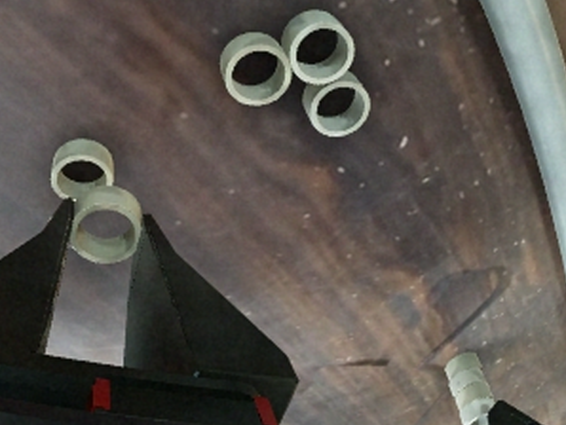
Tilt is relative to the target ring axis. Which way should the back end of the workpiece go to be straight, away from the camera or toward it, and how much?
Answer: Away from the camera, 7 degrees.

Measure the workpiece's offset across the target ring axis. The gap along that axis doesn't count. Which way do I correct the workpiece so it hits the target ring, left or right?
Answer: left

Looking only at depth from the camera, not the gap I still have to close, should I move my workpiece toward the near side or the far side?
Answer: Toward the far side.
